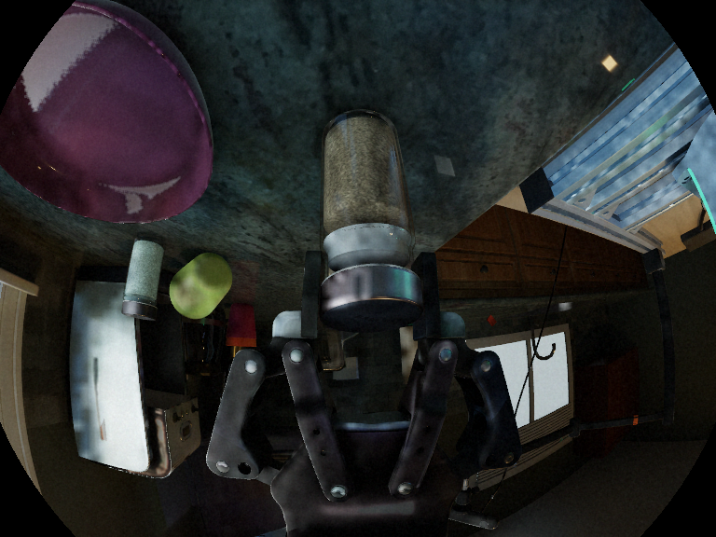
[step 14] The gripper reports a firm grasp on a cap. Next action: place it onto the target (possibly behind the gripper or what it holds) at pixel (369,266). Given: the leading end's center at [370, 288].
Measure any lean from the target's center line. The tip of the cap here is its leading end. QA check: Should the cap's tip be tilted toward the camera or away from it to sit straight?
The tip should be tilted 12° toward the camera.
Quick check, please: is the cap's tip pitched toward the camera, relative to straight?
No
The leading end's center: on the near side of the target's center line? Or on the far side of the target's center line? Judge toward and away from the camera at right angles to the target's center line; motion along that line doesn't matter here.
Far side
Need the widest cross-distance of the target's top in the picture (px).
90 px
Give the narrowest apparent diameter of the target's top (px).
29 px
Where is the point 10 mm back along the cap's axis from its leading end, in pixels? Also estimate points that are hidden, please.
[372, 309]
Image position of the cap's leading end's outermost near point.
[369, 262]
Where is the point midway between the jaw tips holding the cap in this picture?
[370, 253]
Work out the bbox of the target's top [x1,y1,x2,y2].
[323, 249, 413, 278]
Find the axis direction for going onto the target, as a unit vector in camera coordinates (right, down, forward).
[-0.04, -0.95, 0.31]
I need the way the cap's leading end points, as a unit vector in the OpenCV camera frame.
[-0.05, -0.87, 0.50]
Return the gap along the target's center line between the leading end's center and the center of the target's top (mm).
9.3 mm
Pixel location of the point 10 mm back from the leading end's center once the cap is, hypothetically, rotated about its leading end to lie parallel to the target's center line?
[372, 310]
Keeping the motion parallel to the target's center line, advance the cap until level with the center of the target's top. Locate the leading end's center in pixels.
[369, 268]
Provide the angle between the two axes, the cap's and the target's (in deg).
12°
